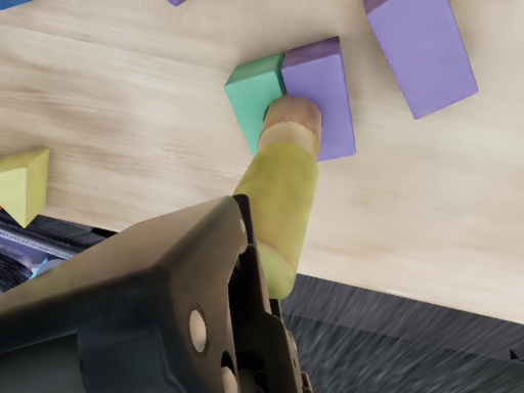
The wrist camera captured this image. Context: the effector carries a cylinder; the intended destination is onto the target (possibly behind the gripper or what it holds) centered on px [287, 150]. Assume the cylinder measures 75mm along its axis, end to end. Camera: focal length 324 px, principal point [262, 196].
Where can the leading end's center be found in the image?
[285, 171]

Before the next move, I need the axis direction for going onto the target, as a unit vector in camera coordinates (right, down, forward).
[0.16, -0.65, 0.74]

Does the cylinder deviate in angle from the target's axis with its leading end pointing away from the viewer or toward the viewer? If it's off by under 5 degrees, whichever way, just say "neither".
neither

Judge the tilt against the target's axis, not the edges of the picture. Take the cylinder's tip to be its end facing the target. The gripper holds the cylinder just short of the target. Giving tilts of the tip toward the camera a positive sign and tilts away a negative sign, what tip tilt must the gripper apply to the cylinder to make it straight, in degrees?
+4°

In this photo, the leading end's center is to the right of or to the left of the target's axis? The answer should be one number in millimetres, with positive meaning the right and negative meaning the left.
0.8

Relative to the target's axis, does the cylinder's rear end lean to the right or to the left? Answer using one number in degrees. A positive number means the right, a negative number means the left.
-7

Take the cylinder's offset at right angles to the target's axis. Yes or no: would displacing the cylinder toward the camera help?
No

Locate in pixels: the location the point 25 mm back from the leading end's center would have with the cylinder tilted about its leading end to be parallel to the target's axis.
[279, 200]

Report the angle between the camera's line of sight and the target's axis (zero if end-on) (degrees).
33

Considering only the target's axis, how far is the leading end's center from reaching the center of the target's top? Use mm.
24.7 mm

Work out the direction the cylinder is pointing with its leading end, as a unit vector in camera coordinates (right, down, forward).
[0.27, -0.58, 0.77]

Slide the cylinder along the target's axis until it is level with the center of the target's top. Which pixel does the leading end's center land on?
[289, 147]
